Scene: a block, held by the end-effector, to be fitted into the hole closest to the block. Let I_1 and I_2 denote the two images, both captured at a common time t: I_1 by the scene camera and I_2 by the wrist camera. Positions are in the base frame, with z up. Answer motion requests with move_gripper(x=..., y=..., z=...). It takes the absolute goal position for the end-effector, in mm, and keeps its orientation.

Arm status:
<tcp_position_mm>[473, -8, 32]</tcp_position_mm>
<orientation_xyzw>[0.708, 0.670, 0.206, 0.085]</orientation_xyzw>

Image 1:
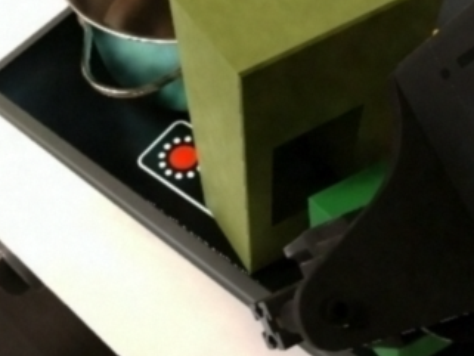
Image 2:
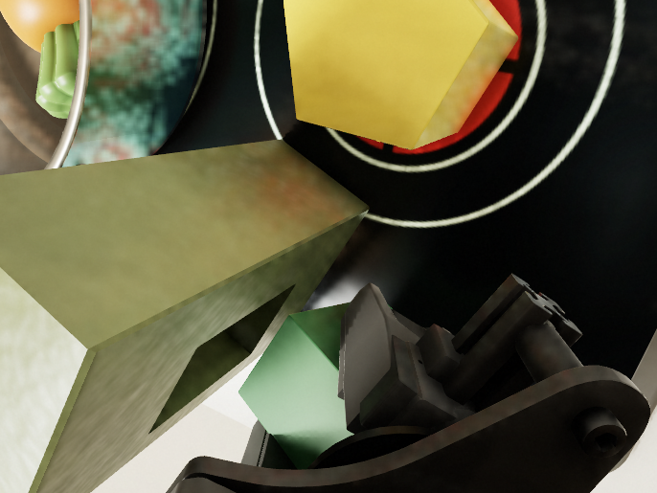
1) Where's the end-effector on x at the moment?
473 mm
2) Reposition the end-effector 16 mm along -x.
move_gripper(x=457, y=-8, z=32)
